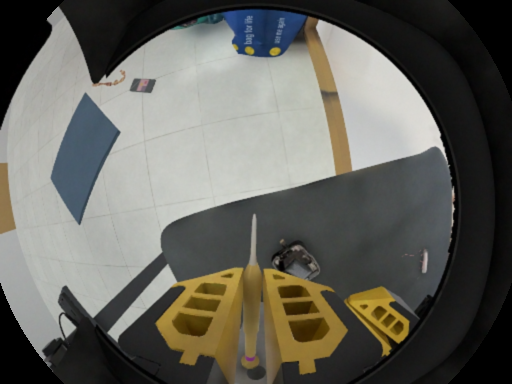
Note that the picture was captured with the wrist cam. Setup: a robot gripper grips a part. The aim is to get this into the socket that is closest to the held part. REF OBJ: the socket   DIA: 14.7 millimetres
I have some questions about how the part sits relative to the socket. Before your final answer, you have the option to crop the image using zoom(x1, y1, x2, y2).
zoom(190, 284, 290, 384)
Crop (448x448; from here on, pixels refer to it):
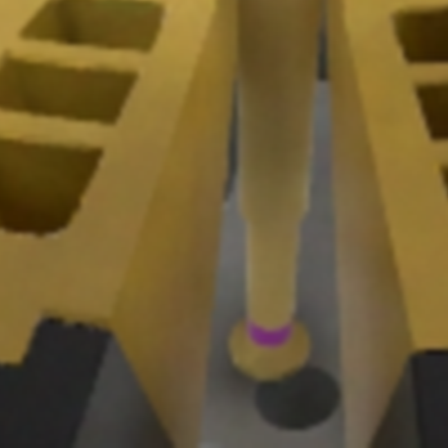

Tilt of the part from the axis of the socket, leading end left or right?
Left

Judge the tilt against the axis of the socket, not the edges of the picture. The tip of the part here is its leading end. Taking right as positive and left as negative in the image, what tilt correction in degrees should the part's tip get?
8.5°

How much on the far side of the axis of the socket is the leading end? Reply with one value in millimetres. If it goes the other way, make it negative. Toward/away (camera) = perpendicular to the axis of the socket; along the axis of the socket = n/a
+9.8

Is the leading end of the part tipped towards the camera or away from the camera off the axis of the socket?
Away

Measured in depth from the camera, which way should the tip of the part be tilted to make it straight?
Toward the camera

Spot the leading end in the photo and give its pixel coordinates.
[269, 351]

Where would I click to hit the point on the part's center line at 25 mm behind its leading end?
[271, 287]

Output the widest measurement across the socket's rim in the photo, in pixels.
87

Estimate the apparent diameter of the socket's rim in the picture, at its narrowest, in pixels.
65

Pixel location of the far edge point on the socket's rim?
[285, 366]

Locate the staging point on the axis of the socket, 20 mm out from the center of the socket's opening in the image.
[279, 345]

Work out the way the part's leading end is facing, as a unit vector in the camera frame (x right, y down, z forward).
[-0.03, 0.98, 0.19]

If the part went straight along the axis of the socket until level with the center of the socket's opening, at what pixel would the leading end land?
[272, 359]

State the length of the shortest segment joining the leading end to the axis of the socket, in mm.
10.0
